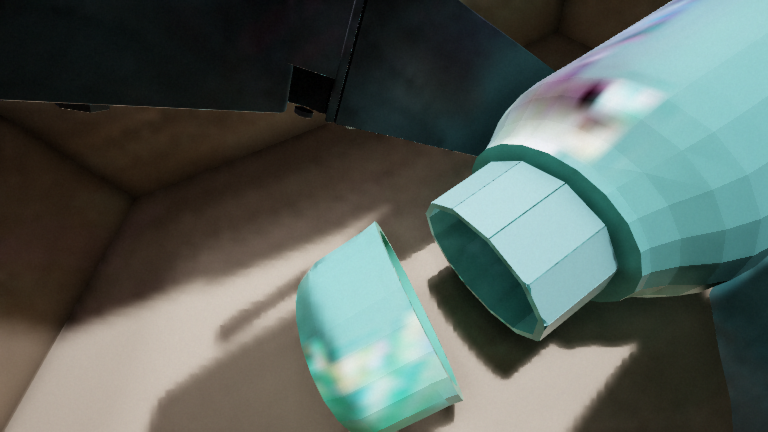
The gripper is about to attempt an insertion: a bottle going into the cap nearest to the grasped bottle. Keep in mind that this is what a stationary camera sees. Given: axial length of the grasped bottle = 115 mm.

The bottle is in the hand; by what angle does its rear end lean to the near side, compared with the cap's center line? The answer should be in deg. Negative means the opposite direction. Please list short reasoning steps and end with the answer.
Leading end at (474, 268)
50 mm back along its center line: (635, 149)
If it were straight, that would be at (681, 162)
The difference has a component of 20.3 px to the far side
At about 4.25 px/mm, that's 20.3 / 4.25 = 4.8 mm
Its rear end leans asin(4.8 / 50) = 6° that way, so its leading end points to the near side
=> -6
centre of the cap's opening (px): (415, 299)
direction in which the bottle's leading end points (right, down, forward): [-0.83, 0.55, -0.13]
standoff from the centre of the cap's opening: 14.6 mm
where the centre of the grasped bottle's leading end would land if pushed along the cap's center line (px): (414, 299)
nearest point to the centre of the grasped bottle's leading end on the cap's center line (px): (472, 270)
